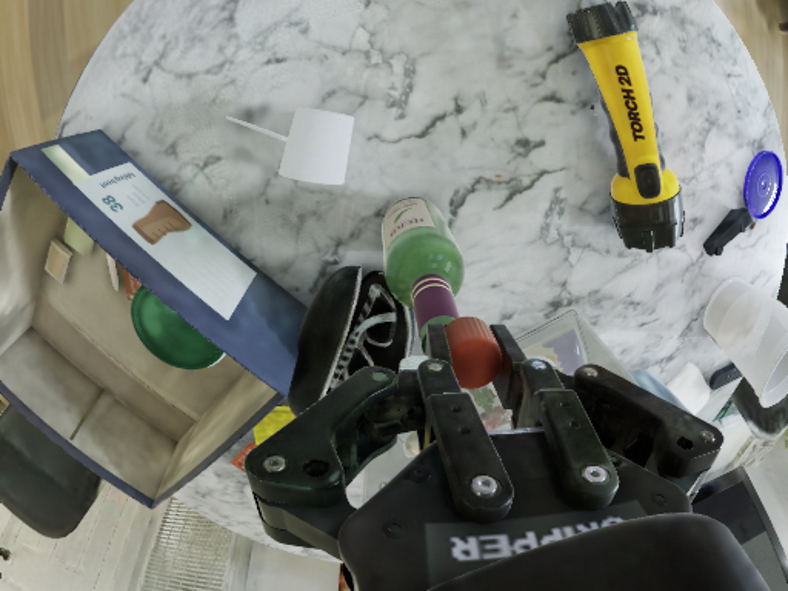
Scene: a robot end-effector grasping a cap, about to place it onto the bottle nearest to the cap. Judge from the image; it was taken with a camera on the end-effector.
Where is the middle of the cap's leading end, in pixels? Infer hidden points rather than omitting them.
(465, 341)
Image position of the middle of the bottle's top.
(444, 343)
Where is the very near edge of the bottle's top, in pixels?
(438, 325)
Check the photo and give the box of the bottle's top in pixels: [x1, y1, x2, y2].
[421, 325, 466, 361]
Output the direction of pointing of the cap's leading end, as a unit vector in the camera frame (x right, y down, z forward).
[0.01, -0.33, 0.94]
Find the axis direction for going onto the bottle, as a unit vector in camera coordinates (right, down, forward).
[-0.04, -0.49, 0.87]
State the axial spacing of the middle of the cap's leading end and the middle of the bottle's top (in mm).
3.2 mm
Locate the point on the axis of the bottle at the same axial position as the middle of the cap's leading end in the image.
(445, 348)
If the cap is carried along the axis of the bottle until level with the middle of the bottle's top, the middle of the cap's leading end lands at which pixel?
(464, 336)
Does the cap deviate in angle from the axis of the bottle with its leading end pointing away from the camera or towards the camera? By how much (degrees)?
away, 10°
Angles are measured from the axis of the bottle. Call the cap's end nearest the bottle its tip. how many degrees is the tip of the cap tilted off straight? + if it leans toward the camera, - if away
-10°
